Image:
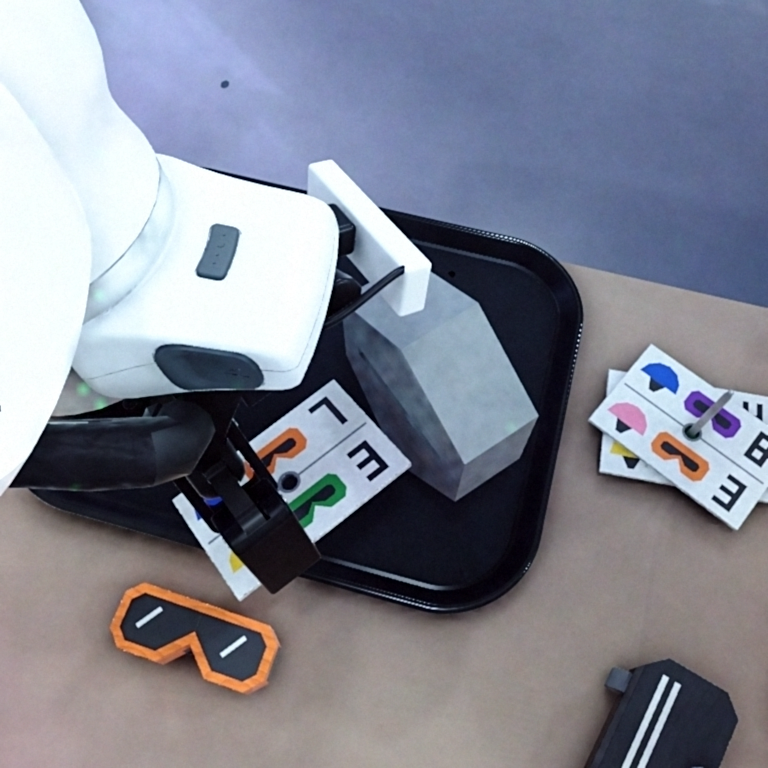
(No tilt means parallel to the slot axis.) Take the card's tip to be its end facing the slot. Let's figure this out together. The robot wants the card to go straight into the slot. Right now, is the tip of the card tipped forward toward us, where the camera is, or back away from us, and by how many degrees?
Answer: Forward toward us, 2.3 degrees.

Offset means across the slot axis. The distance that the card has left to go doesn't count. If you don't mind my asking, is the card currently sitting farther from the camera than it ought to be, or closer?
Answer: farther

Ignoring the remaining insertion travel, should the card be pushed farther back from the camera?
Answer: No.

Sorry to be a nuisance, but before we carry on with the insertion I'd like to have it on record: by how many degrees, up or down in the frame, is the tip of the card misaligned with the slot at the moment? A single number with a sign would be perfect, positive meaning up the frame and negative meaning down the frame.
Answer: +5.4°

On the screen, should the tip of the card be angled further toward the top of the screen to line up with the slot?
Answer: No

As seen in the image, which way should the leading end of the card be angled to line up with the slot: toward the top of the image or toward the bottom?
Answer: bottom
